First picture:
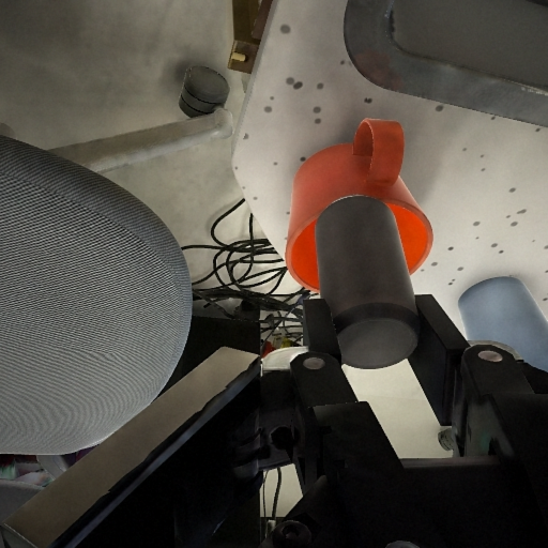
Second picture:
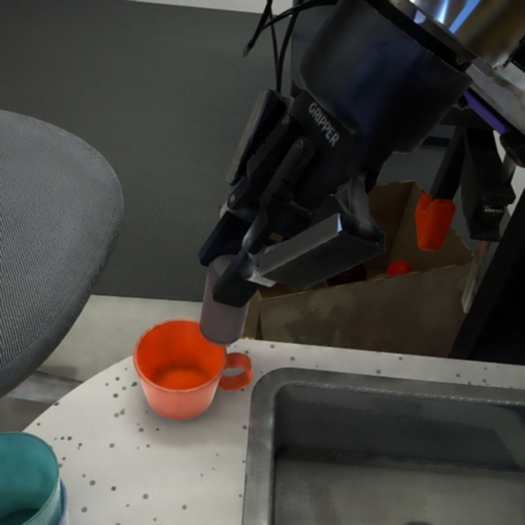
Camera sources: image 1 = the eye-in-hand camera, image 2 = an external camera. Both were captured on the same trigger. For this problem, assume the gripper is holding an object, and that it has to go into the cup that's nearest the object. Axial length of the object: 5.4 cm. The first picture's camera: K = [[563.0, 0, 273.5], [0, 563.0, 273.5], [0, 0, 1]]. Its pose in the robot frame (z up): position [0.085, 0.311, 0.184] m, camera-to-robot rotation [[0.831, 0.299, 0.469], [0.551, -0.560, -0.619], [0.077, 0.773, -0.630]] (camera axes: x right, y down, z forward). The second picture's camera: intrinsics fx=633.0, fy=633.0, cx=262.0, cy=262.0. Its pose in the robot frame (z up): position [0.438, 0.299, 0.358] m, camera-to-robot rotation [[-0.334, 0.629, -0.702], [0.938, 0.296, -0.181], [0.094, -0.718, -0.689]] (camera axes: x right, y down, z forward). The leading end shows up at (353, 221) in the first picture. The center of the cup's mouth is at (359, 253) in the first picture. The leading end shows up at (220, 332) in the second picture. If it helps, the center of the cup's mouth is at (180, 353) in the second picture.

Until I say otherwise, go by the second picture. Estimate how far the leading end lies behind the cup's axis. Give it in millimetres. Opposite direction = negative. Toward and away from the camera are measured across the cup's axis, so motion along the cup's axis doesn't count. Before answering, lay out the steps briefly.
The second picture: leading end at (220, 332), cup at (180, 353)
The first picture: leading end at (353, 221), cup at (359, 253)
Let g be the gap along the axis, d the offset away from the second picture's camera, and s the offset to the right in the second picture
s ≈ 24.3 mm
In the second picture it looks 13.0 mm out along the axis: 0.61 g + 0.79 d - 0.04 s = 13.0
In the first picture it looks -11.1 mm out along the axis: 0.77 g - 0.29 d - 0.57 s = -11.1
Solving: g = 7.9 mm, d = 11.6 mm
So: 11.6
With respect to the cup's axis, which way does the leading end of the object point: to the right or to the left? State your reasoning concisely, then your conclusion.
Leading end at (220, 332)
20 mm back along its center line: (224, 309)
If it were straight, that would be at (222, 311)
The difference has a component of 2.8 px to the right
At about 1.64 px/mm, that's 2.8 / 1.64 = 1.7 mm
Its back end leans asin(1.7 / 20) = 5° that way, so its leading end points to the left
So: Left
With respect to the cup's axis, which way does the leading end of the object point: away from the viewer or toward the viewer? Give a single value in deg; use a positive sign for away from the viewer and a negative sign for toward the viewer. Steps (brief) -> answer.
If it were straight, the object would be seen about 40° from end-on
It's seen about 45° from end-on
Its back end leans 45 - 40 = 5° away from the viewer, so its leading end points toward the viewer
So: -5
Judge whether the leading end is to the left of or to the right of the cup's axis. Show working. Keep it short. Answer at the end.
Leading end at (220, 332), cup at (180, 353)
Gap along the axis ≈ 7.9 mm
Pushed straight in, it lands at (219, 340)
Its miss has a component of 38.6 px to the right
Scale that way ≈ 1.59 px/mm
Offset = 38.6 / 1.59 = 24.3 mm
So: Right
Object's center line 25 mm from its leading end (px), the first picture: (362, 272)
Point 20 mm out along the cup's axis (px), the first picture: (368, 293)
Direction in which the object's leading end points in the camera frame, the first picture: [-0.01, -0.71, 0.71]
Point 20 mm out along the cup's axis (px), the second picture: (180, 332)
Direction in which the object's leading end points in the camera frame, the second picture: [-0.18, 0.77, 0.61]
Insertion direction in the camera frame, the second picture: [-0.09, 0.72, 0.69]
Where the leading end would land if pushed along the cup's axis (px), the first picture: (350, 205)
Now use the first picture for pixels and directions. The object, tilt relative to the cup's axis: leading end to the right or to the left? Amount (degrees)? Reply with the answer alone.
2° right
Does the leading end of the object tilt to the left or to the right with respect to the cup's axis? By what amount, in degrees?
2° right
